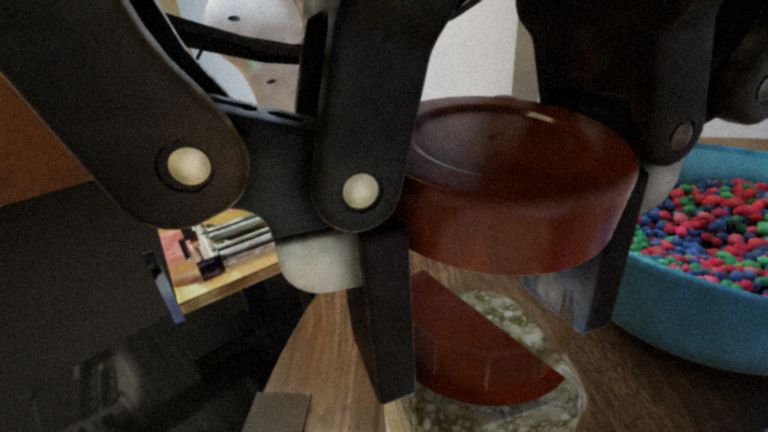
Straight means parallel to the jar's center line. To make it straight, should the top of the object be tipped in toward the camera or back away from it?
It should be tipped 5 degrees back away from the camera.

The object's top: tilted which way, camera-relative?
Toward the camera.

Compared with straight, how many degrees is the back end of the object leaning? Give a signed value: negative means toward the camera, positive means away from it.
-5°

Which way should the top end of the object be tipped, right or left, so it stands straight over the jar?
It should be tipped left.

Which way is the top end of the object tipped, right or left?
It's tipped right.

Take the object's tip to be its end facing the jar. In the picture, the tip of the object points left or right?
left
